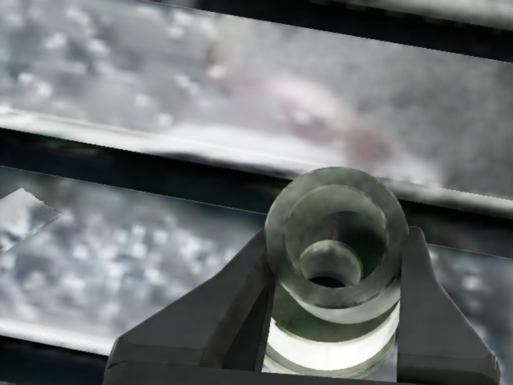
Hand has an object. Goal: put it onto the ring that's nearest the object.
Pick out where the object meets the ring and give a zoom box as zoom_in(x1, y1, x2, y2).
zoom_in(200, 80, 500, 380)
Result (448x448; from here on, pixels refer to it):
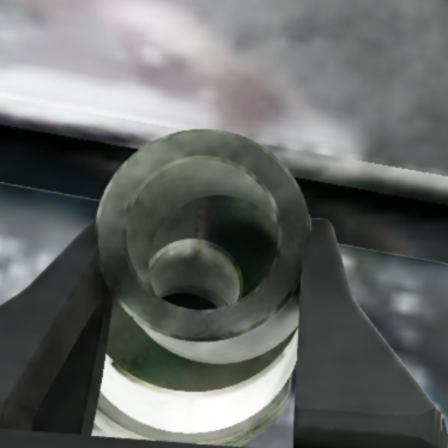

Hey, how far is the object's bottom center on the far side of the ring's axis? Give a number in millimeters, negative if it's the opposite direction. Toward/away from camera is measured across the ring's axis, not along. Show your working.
Bottom at (219, 264), ring at (193, 284)
Gap along the axis ≈ 6.9 mm
Pushed straight on, it lands at (217, 280)
Its miss has a component of 7.2 px away from the camera
Scale that way ≈ 5.37 px/mm
Offset = 7.2 / 5.37 = 1.3 mm
=> 1.3

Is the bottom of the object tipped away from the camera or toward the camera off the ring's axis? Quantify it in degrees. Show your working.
Bottom at (219, 264)
30 mm back along its center line: (203, 236)
If it were straight, that would be at (226, 191)
The difference has a component of 44.1 px toward the camera
At about 5.78 px/mm, that's 44.1 / 5.78 = 7.6 mm
Its top leans asin(7.6 / 30) = 15° that way, so its bottom points away from the camera
=> Away, 15°

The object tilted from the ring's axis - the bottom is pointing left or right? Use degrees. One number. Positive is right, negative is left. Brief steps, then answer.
Bottom at (219, 264)
30 mm back along its center line: (203, 236)
If it were straight, that would be at (226, 191)
The difference has a component of 19.2 px left
At about 6.33 px/mm, that's 19.2 / 6.33 = 3.0 mm
Its top leans asin(3.0 / 30) = 6° that way, so its bottom points right
=> 6
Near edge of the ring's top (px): (182, 395)
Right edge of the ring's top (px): (310, 296)
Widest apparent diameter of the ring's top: 234 px
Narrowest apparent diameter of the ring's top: 216 px
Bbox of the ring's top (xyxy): [76, 178, 310, 395]
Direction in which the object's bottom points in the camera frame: [0.14, 0.19, 0.97]
